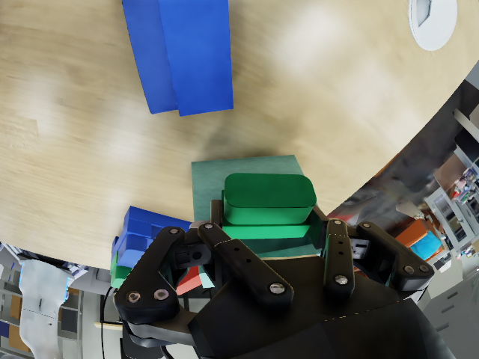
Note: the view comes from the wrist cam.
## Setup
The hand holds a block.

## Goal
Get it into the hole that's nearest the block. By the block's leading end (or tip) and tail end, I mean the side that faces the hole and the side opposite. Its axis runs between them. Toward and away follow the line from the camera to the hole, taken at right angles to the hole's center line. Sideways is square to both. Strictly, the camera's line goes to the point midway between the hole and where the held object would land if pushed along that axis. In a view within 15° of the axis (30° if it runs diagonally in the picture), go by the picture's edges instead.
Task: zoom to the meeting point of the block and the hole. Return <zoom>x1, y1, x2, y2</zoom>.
<zoom>180, 110, 390, 320</zoom>
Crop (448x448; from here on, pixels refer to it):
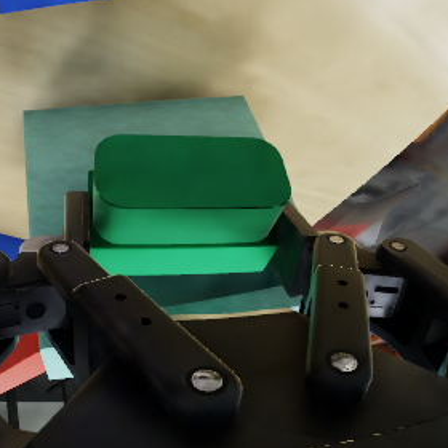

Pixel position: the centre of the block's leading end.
(174, 236)

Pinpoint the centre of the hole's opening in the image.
(208, 257)

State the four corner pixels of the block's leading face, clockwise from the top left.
(87, 200), (248, 201), (263, 271), (86, 275)

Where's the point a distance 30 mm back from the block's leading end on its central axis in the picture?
(189, 188)

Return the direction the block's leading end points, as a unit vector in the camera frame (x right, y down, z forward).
[-0.08, 0.65, 0.75]

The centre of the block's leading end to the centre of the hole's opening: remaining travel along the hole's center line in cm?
1.02 cm

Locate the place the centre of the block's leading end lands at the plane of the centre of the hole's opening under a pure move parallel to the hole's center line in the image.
(170, 249)

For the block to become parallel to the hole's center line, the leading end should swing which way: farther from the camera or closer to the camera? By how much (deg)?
0°

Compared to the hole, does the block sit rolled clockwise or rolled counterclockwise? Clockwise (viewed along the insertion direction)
Clockwise

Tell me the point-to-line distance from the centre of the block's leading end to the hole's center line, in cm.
1.50 cm
